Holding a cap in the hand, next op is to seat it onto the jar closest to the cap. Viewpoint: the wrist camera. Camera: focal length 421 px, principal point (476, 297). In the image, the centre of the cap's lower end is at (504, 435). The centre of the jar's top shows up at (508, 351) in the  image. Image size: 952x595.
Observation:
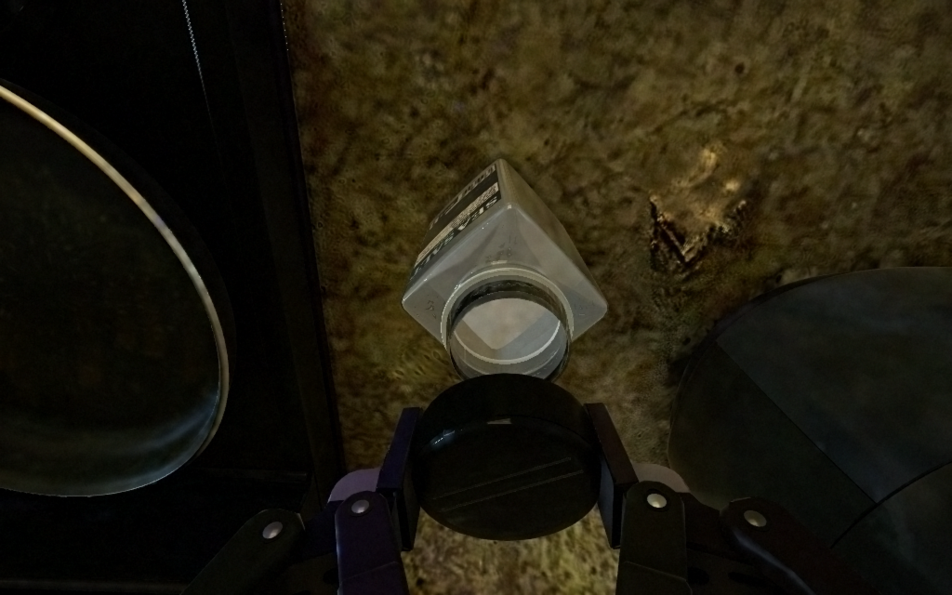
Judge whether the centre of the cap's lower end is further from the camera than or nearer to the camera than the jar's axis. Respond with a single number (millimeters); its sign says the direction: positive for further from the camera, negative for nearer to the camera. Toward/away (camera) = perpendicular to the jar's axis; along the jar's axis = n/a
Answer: 8.6
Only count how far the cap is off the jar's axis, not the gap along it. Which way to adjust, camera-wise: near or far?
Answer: Near.
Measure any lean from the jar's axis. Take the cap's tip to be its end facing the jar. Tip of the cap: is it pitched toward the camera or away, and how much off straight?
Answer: Toward, 5°
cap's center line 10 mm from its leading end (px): (505, 462)
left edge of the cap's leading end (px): (420, 439)
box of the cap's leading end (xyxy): [419, 372, 590, 487]
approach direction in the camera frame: [0.01, -0.45, 0.89]
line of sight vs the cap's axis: 50°
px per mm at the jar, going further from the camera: 2.2
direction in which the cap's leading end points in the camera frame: [0.02, -0.53, 0.85]
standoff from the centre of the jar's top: 35.4 mm
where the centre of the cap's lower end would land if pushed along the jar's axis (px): (500, 369)
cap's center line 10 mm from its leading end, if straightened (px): (505, 460)
